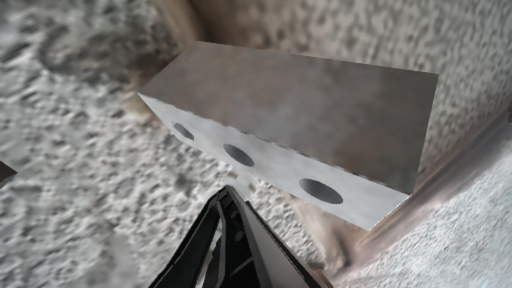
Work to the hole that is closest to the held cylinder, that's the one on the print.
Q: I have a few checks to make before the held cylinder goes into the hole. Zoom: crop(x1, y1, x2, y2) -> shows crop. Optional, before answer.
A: crop(180, 120, 300, 240)
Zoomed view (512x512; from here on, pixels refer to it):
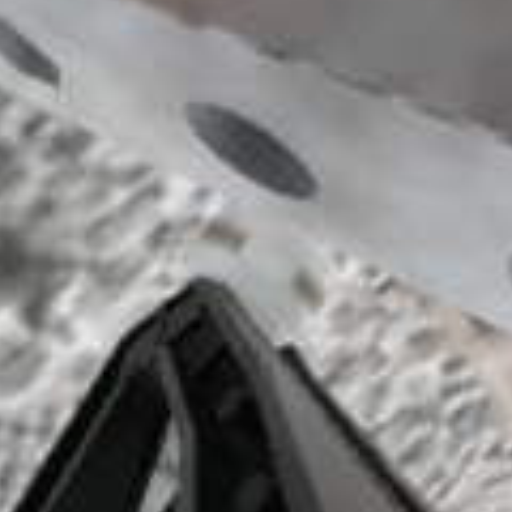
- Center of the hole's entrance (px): (249, 152)
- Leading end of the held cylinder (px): (283, 232)
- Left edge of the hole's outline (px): (184, 108)
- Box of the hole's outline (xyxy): [183, 101, 317, 200]
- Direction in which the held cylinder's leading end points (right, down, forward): [0.50, -0.77, 0.39]
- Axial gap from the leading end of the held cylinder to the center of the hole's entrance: 6 mm
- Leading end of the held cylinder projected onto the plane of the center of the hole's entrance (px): (306, 196)
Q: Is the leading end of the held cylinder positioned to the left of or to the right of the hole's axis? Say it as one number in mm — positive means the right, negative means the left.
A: 9
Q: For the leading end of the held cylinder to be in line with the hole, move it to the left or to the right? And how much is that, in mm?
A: Left, 9 mm
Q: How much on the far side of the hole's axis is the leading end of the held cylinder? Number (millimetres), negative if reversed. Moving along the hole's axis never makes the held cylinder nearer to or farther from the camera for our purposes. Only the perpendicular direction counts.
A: 2
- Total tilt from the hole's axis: 1.2°
